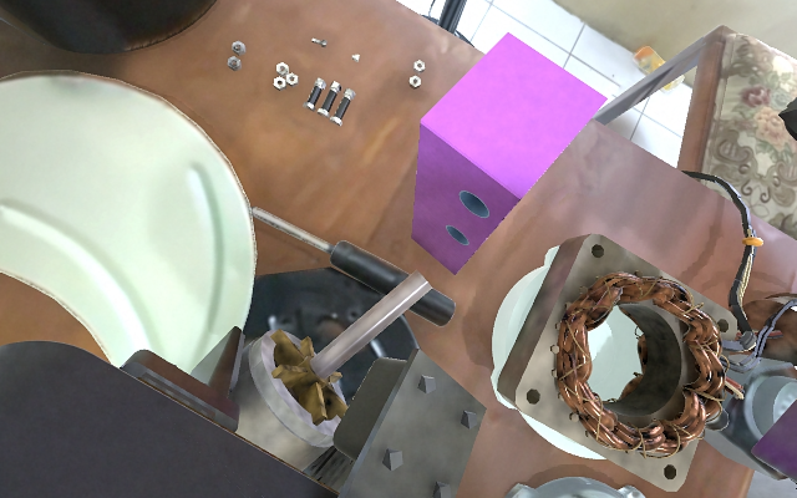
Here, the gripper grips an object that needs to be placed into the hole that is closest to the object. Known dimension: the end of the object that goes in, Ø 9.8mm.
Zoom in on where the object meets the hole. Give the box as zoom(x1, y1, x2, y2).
zoom(340, 180, 510, 350)
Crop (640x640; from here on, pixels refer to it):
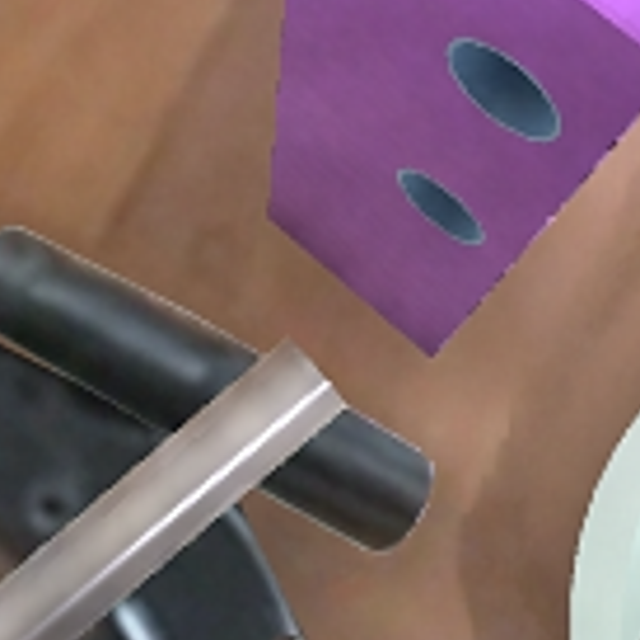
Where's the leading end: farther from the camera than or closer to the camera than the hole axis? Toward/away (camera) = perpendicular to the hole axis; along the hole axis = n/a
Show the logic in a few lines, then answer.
Leading end at (317, 370), hole at (440, 207)
Gap along the axis ≈ 24.8 mm
Pushed straight in, it lands at (461, 207)
Its miss has a component of 14.0 px closer to the camera
Scale that way ≈ 2.79 px/mm
Offset = 14.0 / 2.79 = 5.0 mm
Final answer: Closer
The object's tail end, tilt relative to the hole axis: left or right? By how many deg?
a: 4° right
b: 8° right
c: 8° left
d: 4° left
c
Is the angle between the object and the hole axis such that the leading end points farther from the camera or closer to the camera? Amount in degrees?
8° closer
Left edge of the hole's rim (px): (401, 173)
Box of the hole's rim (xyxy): [401, 171, 480, 242]
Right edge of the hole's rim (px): (479, 241)
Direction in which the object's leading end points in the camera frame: [0.76, -0.65, 0.01]
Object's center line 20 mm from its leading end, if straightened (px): (195, 510)
